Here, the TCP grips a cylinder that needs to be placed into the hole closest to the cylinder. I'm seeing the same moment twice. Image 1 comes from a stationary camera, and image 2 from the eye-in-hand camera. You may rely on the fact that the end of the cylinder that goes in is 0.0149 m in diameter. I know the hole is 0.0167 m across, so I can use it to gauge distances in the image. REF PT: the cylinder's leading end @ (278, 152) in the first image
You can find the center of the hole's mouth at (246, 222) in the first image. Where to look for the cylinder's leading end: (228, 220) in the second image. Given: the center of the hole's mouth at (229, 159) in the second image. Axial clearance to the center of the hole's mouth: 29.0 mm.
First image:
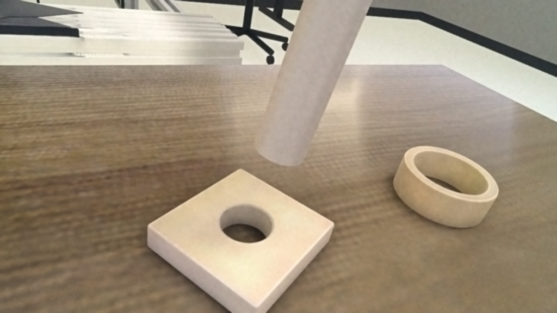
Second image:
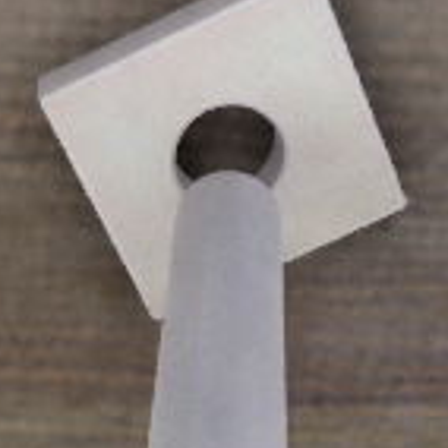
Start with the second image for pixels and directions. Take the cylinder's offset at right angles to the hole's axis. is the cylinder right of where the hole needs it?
no
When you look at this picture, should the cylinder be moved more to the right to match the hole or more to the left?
right
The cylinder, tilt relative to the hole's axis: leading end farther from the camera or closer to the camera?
Farther
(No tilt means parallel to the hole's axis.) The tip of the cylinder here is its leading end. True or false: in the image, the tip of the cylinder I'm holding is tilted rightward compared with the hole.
True
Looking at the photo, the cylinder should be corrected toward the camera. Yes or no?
No
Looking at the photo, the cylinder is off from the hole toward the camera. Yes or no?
Yes
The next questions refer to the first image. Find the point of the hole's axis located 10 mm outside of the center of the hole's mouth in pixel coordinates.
(250, 198)
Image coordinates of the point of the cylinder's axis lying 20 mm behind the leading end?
(303, 88)
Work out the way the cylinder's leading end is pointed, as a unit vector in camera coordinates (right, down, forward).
[-0.33, 0.83, 0.45]
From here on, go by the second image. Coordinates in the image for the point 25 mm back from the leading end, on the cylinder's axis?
(221, 302)
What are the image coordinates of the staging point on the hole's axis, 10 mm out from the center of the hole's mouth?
(238, 185)
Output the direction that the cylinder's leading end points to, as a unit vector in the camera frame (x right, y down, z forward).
[0.07, -0.57, 0.82]
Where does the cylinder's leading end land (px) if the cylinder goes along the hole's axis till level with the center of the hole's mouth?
(203, 140)
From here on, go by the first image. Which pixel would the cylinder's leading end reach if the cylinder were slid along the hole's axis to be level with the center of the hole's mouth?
(262, 225)
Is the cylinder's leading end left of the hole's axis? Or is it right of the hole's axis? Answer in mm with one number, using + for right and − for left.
5.3
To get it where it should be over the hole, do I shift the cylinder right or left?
left
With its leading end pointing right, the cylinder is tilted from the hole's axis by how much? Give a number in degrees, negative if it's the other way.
-8
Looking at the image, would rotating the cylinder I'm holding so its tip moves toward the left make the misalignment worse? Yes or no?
Yes
